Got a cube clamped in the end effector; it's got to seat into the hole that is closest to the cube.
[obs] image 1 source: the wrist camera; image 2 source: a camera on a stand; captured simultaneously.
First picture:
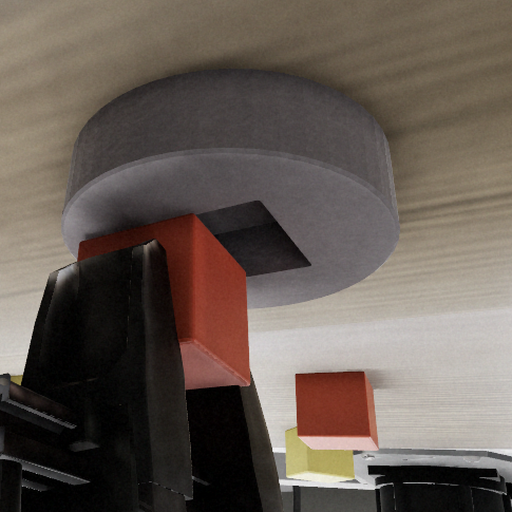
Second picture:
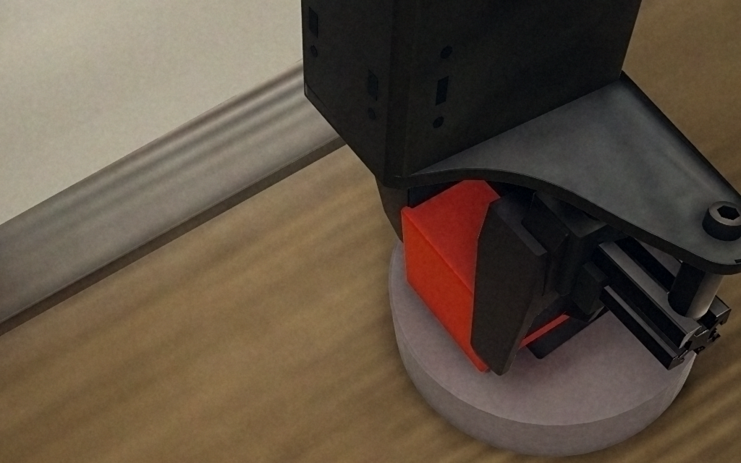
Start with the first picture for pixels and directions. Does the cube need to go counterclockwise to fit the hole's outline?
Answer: Yes

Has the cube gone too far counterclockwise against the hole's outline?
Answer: No

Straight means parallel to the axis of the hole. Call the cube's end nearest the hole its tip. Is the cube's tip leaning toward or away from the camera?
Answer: It's leaning away from the camera.

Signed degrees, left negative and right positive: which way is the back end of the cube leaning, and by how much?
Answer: +2°

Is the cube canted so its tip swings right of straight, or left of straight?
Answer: Left

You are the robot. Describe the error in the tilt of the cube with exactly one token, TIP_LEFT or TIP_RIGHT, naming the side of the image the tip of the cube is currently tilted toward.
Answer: TIP_LEFT

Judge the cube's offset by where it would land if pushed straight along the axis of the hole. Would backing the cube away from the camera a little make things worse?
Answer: Yes

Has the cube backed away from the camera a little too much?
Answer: Yes

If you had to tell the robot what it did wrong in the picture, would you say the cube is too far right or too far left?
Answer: I'd say it's too far left.

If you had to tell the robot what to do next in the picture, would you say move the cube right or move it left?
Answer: I'd say move it right.
